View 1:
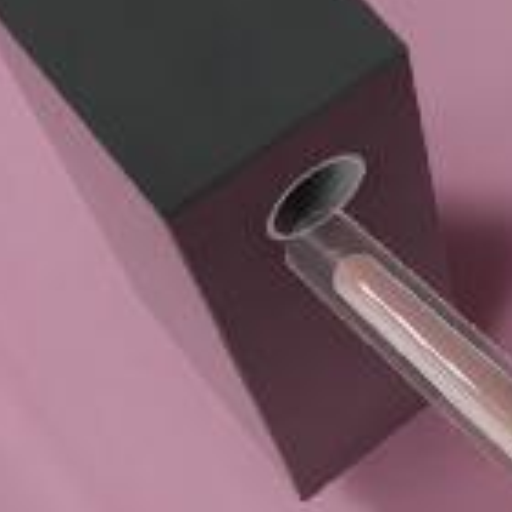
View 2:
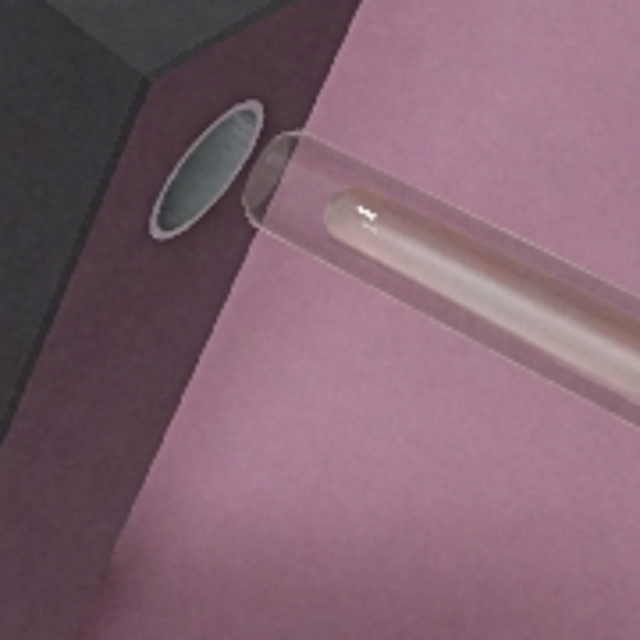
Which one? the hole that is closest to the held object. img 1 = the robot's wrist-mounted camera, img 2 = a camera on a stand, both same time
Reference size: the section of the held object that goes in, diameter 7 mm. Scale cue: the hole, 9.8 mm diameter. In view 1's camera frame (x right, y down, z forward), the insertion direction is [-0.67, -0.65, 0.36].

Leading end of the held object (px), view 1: (310, 234)
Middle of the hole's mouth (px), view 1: (316, 197)
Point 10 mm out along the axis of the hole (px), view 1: (380, 271)
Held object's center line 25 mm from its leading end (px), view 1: (497, 404)
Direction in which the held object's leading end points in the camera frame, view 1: [-0.72, -0.53, 0.45]
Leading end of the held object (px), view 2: (266, 171)
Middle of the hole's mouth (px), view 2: (207, 170)
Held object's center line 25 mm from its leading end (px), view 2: (613, 348)
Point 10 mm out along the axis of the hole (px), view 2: (324, 259)
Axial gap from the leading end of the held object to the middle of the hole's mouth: 5.3 mm
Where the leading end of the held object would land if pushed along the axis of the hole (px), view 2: (203, 124)
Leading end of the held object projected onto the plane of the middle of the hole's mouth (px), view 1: (275, 193)
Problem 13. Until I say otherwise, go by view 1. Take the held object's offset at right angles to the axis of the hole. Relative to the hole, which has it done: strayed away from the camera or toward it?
toward
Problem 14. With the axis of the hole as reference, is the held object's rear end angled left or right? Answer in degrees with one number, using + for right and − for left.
5.8
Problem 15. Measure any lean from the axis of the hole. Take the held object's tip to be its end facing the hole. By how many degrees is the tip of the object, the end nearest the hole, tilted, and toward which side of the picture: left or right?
5.8° to the left
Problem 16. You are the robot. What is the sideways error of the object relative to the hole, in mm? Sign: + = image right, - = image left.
-2.6 mm
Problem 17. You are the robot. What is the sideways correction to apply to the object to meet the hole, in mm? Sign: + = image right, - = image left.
+2.6 mm
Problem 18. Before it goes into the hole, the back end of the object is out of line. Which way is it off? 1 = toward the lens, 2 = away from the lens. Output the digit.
1
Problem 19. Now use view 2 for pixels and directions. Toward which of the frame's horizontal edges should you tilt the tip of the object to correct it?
Toward the top edge
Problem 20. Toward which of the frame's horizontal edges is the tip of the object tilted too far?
Toward the bottom edge
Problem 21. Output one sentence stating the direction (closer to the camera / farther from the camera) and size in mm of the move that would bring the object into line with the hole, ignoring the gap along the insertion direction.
Move it 6.4 mm farther from the camera.
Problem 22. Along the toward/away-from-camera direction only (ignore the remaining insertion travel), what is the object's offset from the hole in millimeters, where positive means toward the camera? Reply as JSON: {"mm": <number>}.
{"mm": 6.4}
